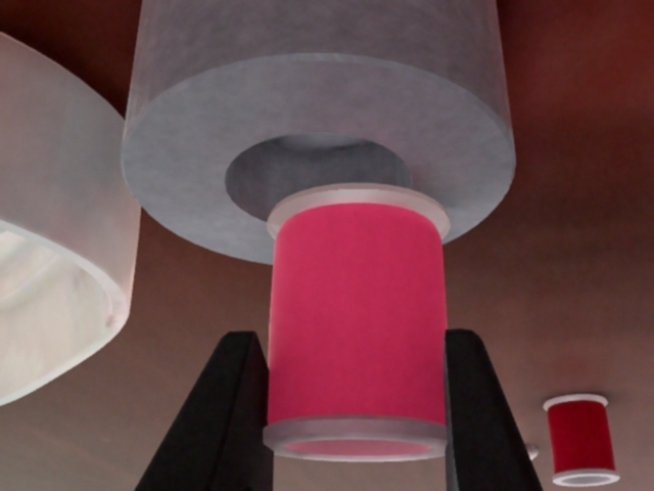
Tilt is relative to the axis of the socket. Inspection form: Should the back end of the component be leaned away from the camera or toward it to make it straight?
The back end should be leaned 5° toward the camera.

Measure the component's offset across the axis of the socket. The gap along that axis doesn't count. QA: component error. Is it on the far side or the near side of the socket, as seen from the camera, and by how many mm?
Near side, 2 mm

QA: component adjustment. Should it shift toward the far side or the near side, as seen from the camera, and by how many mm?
Far side, 2 mm

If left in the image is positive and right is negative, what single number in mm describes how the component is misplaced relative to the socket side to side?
-5 mm

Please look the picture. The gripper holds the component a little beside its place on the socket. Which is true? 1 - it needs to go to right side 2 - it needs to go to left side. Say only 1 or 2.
2
